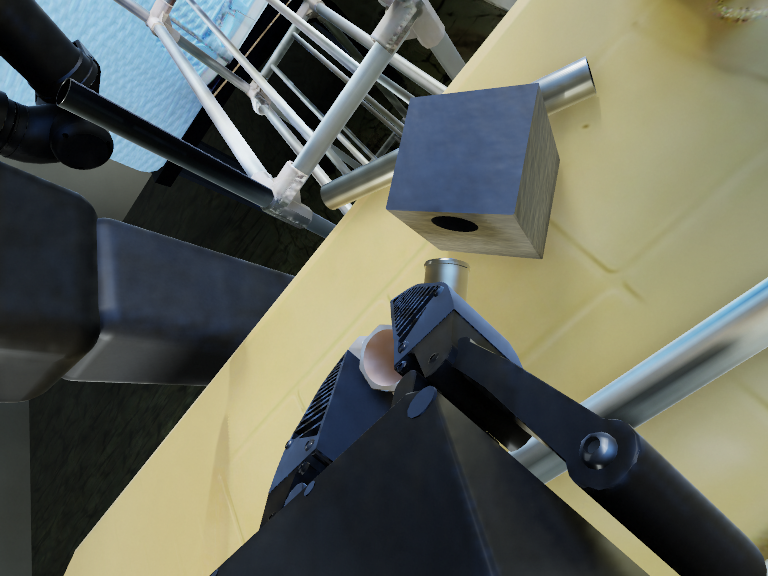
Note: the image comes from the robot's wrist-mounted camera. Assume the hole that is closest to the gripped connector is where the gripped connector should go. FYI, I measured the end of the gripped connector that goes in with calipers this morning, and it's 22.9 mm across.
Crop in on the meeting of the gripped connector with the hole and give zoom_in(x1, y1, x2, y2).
zoom_in(410, 180, 510, 280)
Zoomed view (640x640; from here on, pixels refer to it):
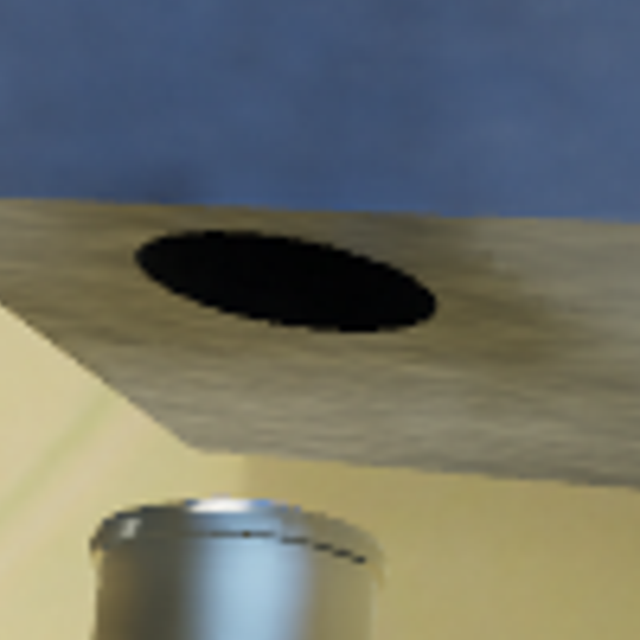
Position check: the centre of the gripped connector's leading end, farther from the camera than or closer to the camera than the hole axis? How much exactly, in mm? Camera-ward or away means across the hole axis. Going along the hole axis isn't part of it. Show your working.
Leading end at (242, 511), hole at (285, 284)
Gap along the axis ≈ 18.6 mm
Pushed straight in, it lands at (288, 282)
Its miss has a component of 2.4 px closer to the camera
Scale that way ≈ 3.73 px/mm
Offset = 2.4 / 3.73 = 0.6 mm
Final answer: Closer, 0.6 mm
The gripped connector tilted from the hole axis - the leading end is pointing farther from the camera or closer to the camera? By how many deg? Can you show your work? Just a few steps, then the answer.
If it were straight, the gripped connector would be seen about 78° from end-on
It's seen about 73° from end-on
Its tail end leans 78 - 73 = 5° closer to the camera, so its leading end points farther from the camera
Final answer: Farther, 5°
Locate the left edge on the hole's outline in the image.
(135, 257)
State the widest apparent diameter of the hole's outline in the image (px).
305 px
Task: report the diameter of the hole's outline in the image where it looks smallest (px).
88 px
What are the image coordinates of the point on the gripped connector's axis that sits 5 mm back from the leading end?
(237, 573)
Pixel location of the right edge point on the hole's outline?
(437, 311)
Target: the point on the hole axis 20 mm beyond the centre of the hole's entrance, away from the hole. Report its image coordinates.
(235, 530)
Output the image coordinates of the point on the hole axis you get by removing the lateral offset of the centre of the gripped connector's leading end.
(238, 512)
